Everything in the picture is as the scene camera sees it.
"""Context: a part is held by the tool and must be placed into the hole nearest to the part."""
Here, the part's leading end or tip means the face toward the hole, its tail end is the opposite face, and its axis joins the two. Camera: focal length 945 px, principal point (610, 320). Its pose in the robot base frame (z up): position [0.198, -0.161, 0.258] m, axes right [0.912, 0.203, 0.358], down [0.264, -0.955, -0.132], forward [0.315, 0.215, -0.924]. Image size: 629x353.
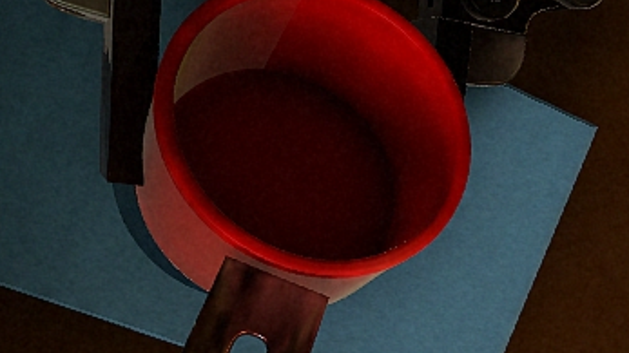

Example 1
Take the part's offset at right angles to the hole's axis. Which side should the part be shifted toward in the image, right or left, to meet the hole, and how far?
Left, 7.1 mm
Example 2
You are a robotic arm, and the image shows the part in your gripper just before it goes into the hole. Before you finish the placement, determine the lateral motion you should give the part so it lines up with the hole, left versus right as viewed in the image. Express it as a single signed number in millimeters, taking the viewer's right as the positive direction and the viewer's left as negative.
-7.1 mm
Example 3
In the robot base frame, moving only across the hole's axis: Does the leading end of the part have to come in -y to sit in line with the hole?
Yes
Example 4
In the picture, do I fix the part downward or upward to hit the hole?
Fix it upward in the picture.
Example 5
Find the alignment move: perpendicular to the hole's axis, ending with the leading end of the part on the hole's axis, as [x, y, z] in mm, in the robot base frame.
[-7.1, -1.1, -0.3]
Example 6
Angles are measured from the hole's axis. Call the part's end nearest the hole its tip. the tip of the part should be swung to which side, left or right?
right
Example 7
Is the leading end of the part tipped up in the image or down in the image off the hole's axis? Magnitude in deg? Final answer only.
Down, 18°
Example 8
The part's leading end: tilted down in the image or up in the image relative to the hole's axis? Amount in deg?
Down, 18°
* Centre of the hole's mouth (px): (249, 178)
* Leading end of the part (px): (277, 186)
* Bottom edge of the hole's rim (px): (257, 301)
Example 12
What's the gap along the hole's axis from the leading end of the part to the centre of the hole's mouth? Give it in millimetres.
Can't tell exactly when looking along the axis: about 9 to 33 mm. A look from the side would settle it.
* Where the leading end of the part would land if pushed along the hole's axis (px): (284, 183)
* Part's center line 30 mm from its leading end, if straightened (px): (267, 192)
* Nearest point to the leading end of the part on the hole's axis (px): (237, 181)
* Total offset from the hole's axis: 7.2 mm
